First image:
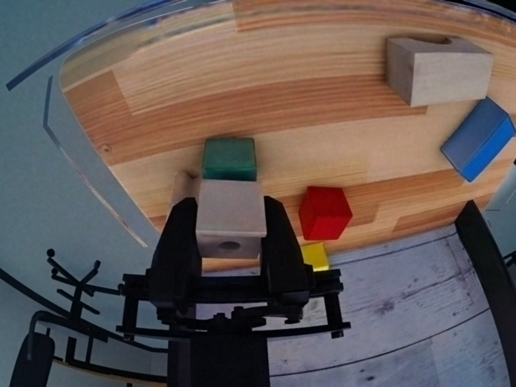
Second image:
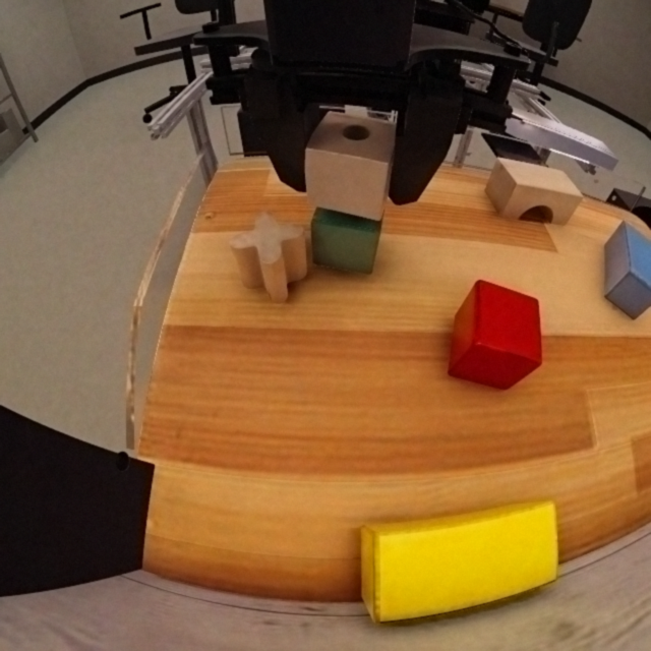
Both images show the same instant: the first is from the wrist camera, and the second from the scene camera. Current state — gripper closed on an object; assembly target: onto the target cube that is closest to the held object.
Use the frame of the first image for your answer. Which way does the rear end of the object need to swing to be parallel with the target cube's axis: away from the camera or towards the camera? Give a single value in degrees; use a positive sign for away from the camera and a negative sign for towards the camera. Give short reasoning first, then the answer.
If it were straight, the object would be seen about 48° from end-on
It's seen about 54° from end-on
Its rear end leans 54 - 48 = 6° away from the camera, so its leading end points towards the camera
=> -6

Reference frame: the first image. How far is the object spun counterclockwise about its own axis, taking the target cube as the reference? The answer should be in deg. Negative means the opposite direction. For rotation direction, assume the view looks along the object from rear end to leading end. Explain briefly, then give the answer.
Across its leading end, its midline runs from x=201, y=195 to x=258, y=198
Matched to the target cube, that would run from x=201, y=197 to x=258, y=196
So it's rolled about 6° clockwise
=> -6

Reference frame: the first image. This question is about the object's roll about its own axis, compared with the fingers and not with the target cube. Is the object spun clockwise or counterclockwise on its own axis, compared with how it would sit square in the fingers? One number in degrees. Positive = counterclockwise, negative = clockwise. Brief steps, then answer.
Across its leading end, its midline runs from x=201, y=195 to x=258, y=198
Square in the fingers, that would run from x=201, y=198 to x=258, y=196
So it's rolled about 7° clockwise
=> -7
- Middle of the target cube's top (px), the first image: x=229, y=188
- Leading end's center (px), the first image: x=230, y=197
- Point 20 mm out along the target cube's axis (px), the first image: x=229, y=217
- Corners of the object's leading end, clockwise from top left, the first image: x=200, y=177, x=262, y=181, x=254, y=213, x=202, y=211
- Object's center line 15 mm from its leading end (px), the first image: x=229, y=221
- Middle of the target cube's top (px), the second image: x=351, y=204
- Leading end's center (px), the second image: x=352, y=190
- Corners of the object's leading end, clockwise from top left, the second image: x=329, y=164, x=394, y=178, x=380, y=222, x=307, y=205
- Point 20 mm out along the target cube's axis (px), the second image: x=354, y=166
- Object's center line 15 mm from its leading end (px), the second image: x=354, y=162
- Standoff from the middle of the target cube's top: 7.1 mm
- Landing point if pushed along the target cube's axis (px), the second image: x=351, y=203
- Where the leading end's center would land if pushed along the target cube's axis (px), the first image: x=230, y=187
